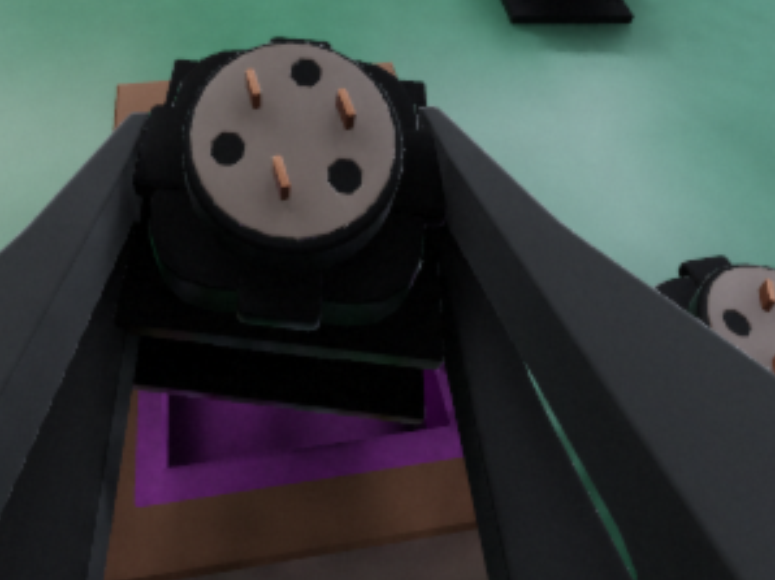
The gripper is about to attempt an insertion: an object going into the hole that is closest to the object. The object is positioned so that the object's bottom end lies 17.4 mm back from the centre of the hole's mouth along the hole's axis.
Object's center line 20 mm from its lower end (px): (289,184)
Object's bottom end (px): (285,238)
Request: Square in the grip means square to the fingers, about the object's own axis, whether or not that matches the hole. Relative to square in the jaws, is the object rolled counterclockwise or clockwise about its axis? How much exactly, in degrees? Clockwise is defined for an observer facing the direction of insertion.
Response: 7 degrees clockwise
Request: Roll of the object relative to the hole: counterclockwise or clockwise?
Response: Clockwise
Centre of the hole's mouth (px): (287,285)
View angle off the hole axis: 27 degrees
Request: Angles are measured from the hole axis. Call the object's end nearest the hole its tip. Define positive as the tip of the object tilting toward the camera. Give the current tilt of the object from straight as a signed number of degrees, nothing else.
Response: -10
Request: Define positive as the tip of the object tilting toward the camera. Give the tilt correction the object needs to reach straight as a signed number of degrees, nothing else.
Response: 10
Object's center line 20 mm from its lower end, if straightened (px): (290,160)
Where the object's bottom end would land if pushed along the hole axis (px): (282,295)
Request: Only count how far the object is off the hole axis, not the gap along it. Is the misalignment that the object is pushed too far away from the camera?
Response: No
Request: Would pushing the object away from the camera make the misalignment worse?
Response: No
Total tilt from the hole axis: 10 degrees
